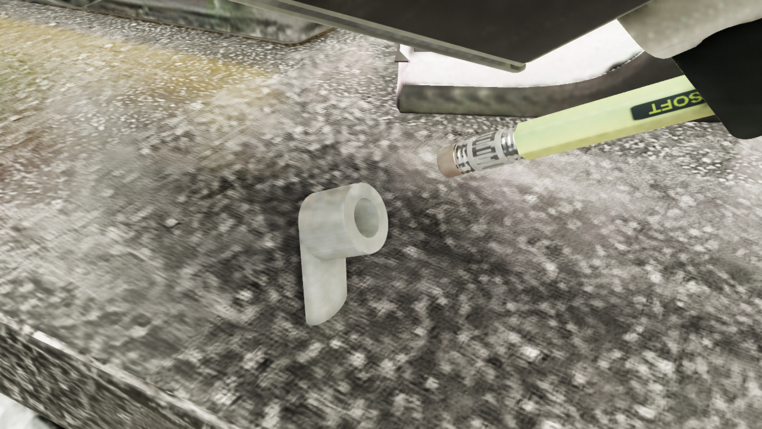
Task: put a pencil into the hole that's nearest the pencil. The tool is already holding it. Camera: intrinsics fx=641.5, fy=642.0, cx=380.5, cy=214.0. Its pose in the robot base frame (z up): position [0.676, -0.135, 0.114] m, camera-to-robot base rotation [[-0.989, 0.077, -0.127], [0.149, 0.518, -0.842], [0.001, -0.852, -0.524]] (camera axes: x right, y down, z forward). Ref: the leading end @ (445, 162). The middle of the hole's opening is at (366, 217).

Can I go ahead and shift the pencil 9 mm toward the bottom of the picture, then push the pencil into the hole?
Not yet. Swing the pencil's tail end 4.9 degrees away from the viewer, pivoting on its leading end. Then make that move, and slide it straight in.

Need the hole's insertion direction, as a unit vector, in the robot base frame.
[0.72, -0.53, -0.44]

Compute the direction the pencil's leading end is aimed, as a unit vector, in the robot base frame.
[0.66, -0.58, -0.48]

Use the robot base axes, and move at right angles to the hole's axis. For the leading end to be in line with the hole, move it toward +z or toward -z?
-z
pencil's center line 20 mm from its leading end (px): (526, 141)
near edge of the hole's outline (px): (354, 220)
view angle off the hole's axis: 52.9 degrees
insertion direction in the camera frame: [-0.80, 0.15, 0.59]
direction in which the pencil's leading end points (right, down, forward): [-0.74, 0.16, 0.65]
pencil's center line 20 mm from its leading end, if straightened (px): (530, 143)
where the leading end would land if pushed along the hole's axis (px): (360, 182)
